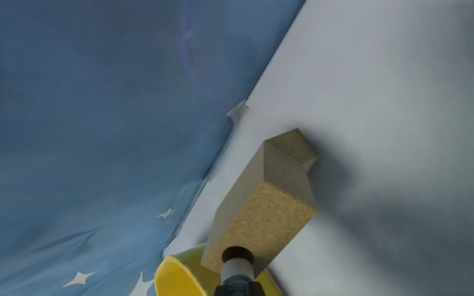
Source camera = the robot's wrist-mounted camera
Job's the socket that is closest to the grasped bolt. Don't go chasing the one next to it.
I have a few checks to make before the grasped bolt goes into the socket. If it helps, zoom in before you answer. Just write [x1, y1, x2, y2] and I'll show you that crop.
[190, 196, 290, 296]
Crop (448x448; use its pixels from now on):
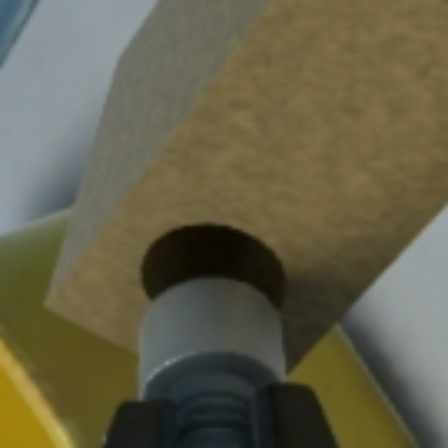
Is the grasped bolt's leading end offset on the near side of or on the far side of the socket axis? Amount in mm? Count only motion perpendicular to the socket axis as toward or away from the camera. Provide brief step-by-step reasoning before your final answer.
Leading end at [209, 324], socket at [213, 280]
Gap along the axis ≈ 2.3 mm
Pushed straight in, it lands at [212, 303]
Its miss has a component of 23.5 px to the far side
Scale that way ≈ 7.78 px/mm
Offset = 23.5 / 7.78 = 3.0 mm
Answer: 3.0 mm to the far side
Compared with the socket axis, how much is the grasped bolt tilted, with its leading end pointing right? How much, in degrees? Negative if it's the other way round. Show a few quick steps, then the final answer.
Leading end at [209, 324]
10 mm back along its center line: [214, 426]
If it were straight, that would be at [197, 425]
The difference has a component of 17.1 px right
At about 11.9 px/mm, that's 17.1 / 11.9 = 1.4 mm
Its back end leans asin(1.4 / 10) = 8° that way, so its leading end points left
Answer: -8
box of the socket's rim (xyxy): [140, 223, 287, 334]
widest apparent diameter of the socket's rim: 149 px
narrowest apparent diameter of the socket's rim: 109 px
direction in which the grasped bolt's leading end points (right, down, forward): [-0.04, -0.39, 0.92]
